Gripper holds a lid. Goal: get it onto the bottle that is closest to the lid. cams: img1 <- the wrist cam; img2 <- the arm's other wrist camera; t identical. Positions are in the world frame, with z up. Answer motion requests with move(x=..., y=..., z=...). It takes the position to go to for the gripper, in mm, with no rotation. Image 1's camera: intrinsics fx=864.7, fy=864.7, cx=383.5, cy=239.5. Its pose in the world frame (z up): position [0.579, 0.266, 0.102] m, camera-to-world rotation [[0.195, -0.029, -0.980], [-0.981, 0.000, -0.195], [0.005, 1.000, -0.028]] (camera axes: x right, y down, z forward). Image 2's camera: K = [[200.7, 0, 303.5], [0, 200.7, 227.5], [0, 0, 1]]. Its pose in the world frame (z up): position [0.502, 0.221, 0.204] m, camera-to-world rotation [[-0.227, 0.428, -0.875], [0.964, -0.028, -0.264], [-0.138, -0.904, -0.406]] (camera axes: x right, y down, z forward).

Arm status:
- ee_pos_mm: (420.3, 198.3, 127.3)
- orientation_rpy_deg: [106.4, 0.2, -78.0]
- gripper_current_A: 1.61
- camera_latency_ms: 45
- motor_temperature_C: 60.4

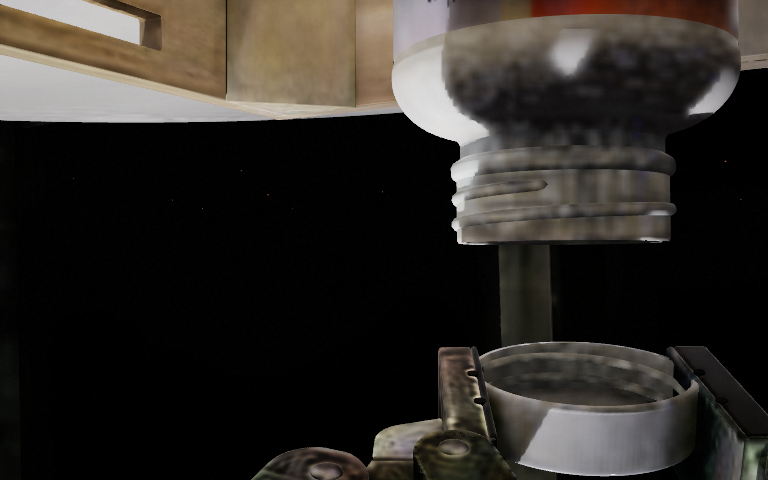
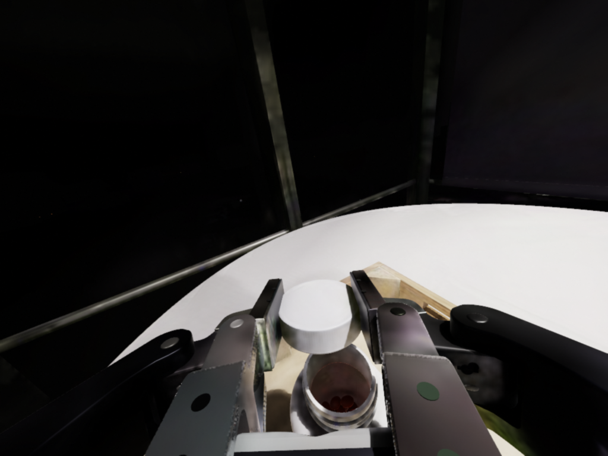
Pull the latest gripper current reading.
1.61 A
